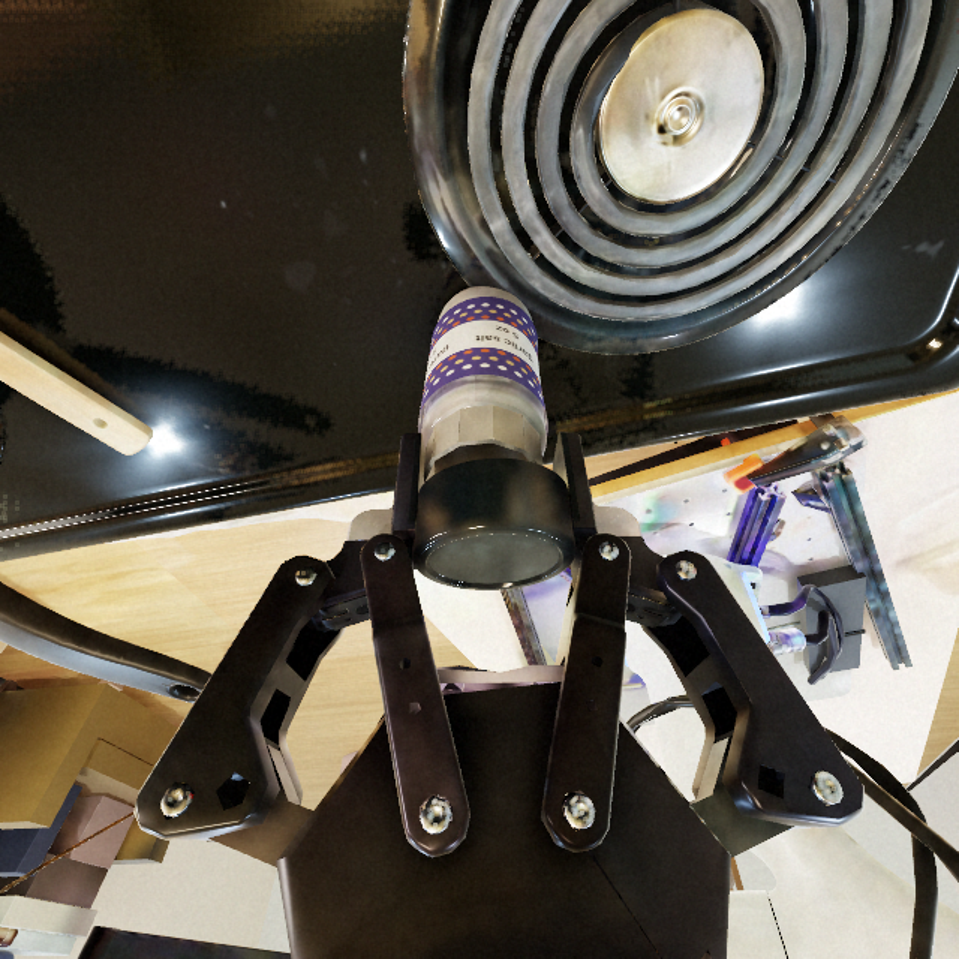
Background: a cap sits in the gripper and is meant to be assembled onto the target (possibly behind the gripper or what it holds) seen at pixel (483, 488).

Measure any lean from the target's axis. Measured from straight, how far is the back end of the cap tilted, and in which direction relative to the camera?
14.3°, away from the camera

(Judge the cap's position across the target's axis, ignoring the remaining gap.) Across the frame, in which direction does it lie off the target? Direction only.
right

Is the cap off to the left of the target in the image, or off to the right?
It's off to the right.

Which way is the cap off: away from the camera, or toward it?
toward
